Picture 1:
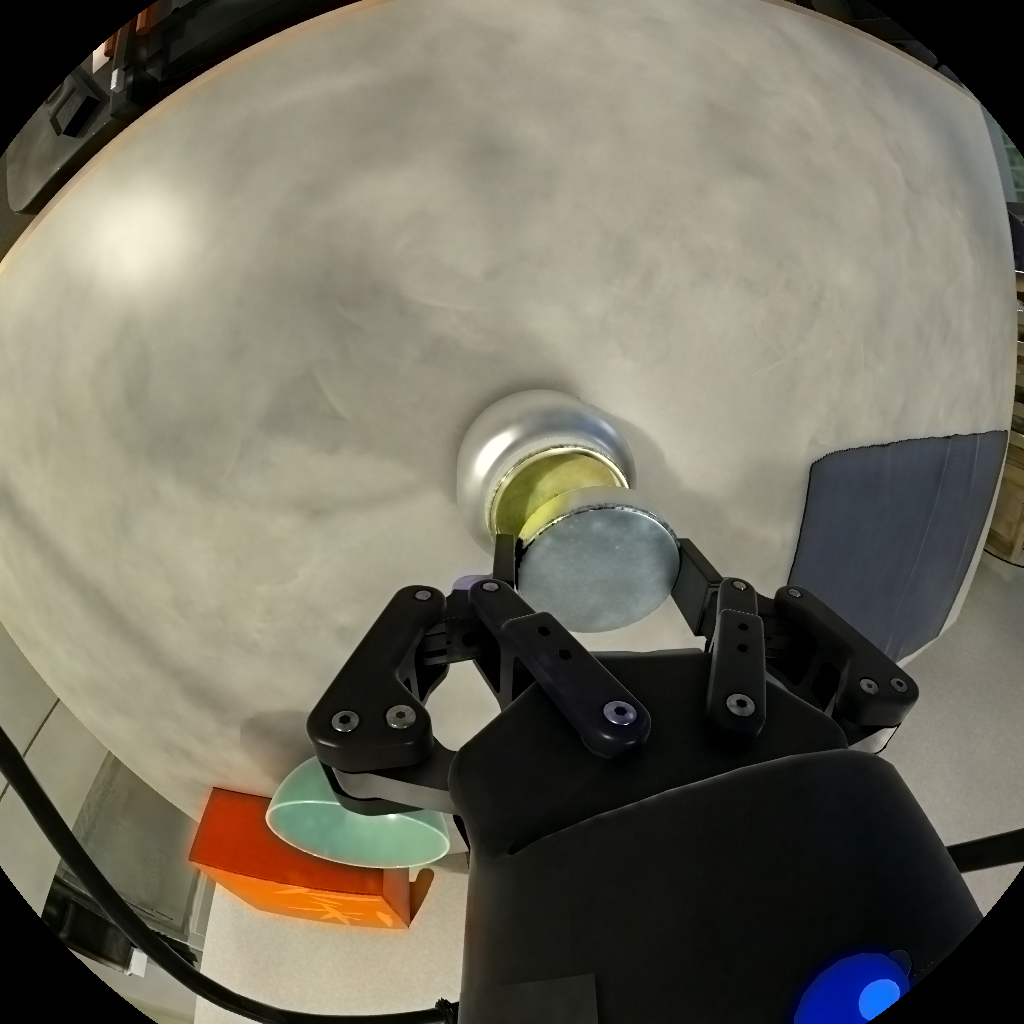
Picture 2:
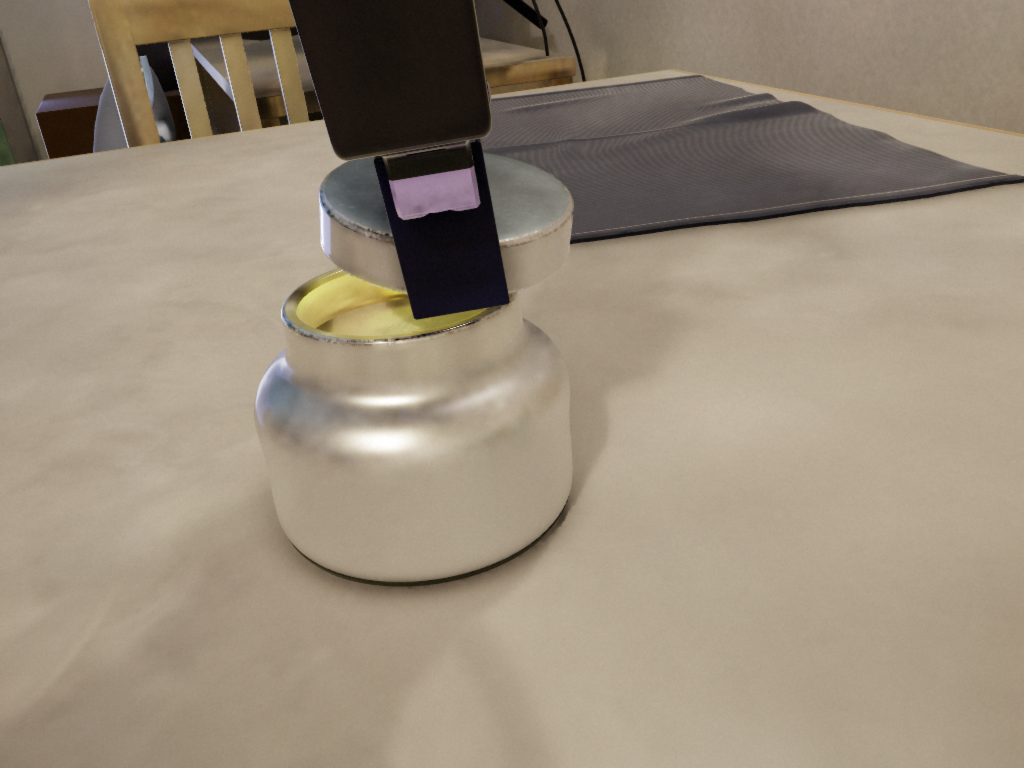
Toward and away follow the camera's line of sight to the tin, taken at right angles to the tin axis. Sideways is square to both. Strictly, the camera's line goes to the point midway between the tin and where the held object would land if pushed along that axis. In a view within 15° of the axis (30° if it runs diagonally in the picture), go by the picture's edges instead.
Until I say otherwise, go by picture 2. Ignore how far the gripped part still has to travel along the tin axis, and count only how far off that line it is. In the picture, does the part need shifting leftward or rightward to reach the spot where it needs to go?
It needs shifting leftward.
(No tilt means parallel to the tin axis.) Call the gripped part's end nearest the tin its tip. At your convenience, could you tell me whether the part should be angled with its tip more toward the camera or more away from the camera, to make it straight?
Toward
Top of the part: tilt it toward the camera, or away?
Away
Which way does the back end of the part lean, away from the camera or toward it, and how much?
Toward the camera, 8 degrees.
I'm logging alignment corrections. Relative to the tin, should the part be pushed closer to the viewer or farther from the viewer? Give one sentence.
It should be pushed closer to the viewer.
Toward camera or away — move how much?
11.6 mm toward the camera.
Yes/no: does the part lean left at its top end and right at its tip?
no
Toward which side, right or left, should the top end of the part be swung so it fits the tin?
left
